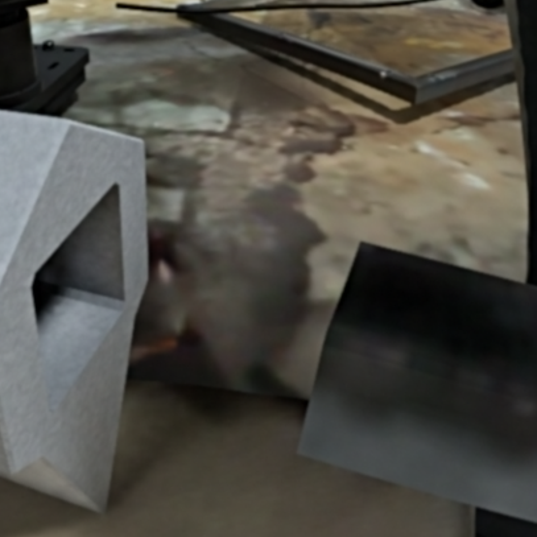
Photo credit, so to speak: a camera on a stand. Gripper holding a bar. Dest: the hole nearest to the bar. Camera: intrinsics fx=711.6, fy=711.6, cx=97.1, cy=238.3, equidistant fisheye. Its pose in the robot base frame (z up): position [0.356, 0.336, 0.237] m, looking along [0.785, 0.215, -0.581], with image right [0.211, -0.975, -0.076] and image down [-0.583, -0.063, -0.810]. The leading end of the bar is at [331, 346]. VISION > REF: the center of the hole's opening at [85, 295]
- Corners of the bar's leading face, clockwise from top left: [361, 236], [336, 352], [295, 458], [324, 337]
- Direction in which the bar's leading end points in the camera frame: [-0.88, -0.24, 0.41]
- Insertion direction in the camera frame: [-0.90, -0.19, 0.39]
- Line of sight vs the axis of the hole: 67 degrees
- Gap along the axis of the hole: 30.5 mm
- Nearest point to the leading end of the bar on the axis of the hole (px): [326, 353]
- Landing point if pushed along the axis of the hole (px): [106, 293]
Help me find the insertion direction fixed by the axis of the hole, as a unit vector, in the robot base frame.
[0.22, 0.97, 0.00]
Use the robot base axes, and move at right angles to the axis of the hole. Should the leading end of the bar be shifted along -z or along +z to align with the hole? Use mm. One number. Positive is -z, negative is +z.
-4.1
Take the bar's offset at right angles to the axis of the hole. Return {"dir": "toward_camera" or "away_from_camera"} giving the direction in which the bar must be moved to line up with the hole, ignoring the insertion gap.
{"dir": "toward_camera"}
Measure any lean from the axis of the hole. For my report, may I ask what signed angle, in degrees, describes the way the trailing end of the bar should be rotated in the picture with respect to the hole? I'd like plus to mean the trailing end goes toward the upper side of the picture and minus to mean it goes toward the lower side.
+3°
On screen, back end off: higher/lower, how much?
Lower, 3°
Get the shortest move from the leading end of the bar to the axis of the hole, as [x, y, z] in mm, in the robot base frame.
[-5.5, 1.3, 4.1]
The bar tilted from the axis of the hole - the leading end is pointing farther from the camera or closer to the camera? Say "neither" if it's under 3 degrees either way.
neither
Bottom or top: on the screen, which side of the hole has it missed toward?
top
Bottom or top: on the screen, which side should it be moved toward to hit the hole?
bottom
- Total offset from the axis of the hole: 6.9 mm
